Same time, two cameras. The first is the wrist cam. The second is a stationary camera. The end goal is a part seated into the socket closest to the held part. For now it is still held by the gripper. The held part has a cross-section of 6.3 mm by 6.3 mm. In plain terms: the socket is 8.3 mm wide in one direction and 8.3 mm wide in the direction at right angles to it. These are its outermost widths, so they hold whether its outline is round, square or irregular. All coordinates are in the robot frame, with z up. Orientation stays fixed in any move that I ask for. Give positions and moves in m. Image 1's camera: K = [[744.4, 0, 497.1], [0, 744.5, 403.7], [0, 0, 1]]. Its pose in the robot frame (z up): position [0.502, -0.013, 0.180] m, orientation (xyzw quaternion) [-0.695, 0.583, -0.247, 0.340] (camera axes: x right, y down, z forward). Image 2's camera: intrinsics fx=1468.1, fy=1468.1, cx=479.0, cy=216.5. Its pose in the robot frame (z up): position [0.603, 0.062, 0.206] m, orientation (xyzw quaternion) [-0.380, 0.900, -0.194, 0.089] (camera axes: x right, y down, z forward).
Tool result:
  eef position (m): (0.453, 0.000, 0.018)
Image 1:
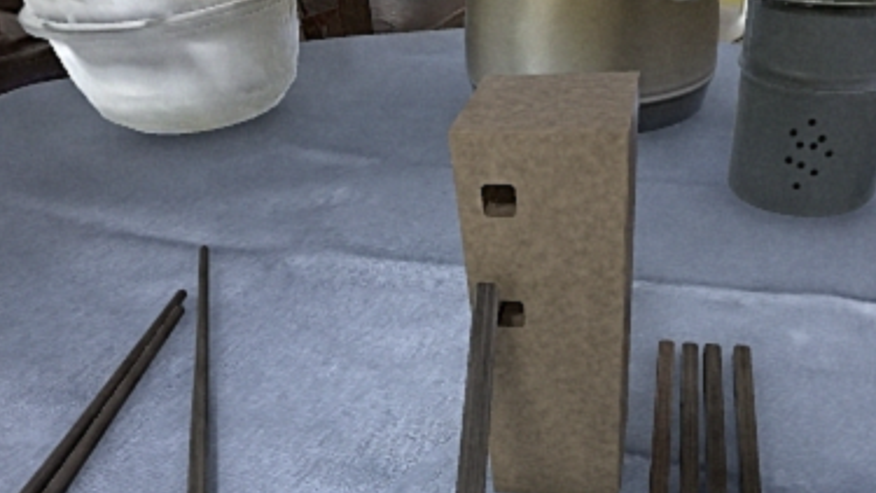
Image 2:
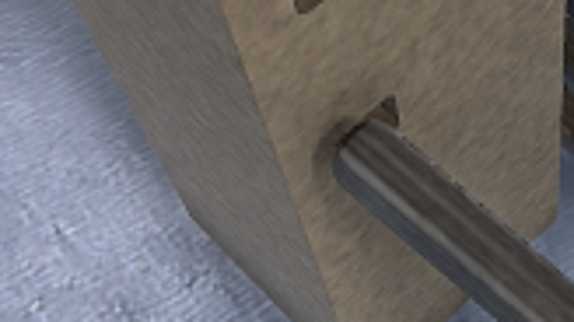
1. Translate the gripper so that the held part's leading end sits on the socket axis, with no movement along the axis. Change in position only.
(0.000, -0.005, -0.010)
